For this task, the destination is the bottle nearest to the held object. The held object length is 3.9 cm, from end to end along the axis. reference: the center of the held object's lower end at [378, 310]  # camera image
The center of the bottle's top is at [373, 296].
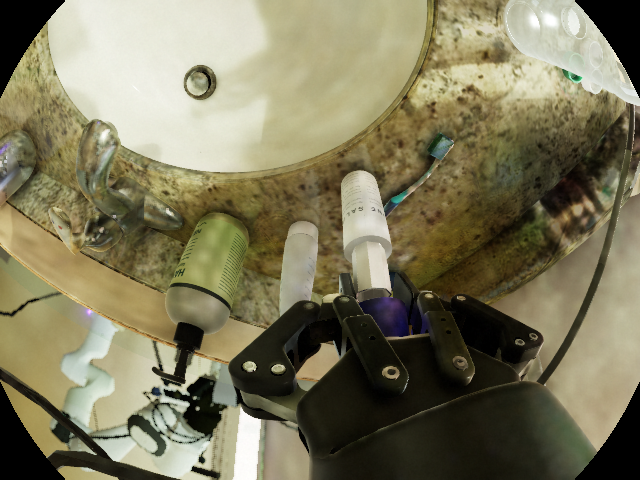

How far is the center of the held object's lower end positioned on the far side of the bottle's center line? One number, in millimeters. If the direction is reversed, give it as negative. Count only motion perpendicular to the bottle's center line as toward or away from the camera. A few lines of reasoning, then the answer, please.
Leading end at [378, 310], bottle at [373, 296]
Gap along the axis ≈ 6.6 mm
Pushed straight on, it lands at [377, 300]
Its miss has a component of 4.7 px to the far side
Scale that way ≈ 0.72 px/mm
Offset = 4.7 / 0.72 = 6.5 mm
Final answer: 6.5
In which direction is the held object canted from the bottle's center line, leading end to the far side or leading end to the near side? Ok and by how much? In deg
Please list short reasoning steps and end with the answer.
Leading end at [378, 310]
10 mm back along its center line: [379, 324]
If it were straight, that would be at [379, 324]
The difference has a component of 0.0 px to the near side
At about 0.59 px/mm, that's 0.0 / 0.59 = 0.0 mm
Its back end leans asin(0.0 / 10) = 0° that way
Final answer: 0°
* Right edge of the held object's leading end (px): [405, 306]
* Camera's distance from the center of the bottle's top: 15.3 cm
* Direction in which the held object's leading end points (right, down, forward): [0.02, -0.73, 0.68]
